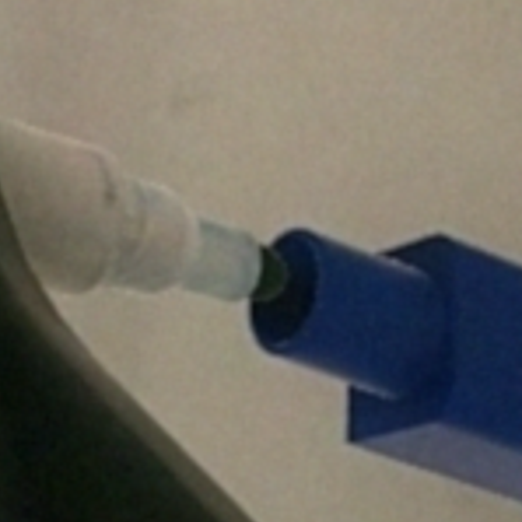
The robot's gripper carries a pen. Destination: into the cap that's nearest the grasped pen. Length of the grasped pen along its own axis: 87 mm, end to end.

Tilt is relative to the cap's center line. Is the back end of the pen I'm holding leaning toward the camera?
Yes.
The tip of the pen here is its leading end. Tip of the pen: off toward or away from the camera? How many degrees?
Away, 4.0°
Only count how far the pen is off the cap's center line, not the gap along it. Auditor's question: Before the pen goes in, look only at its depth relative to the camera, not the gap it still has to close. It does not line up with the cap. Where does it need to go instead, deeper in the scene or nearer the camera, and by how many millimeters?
Deeper in the scene, 8.1 mm
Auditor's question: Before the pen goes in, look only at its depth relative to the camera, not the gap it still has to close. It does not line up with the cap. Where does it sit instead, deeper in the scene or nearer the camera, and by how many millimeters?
Nearer the camera, 8.1 mm
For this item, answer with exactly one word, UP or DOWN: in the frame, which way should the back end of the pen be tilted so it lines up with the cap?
UP
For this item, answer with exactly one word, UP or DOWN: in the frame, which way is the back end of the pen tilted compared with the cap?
DOWN
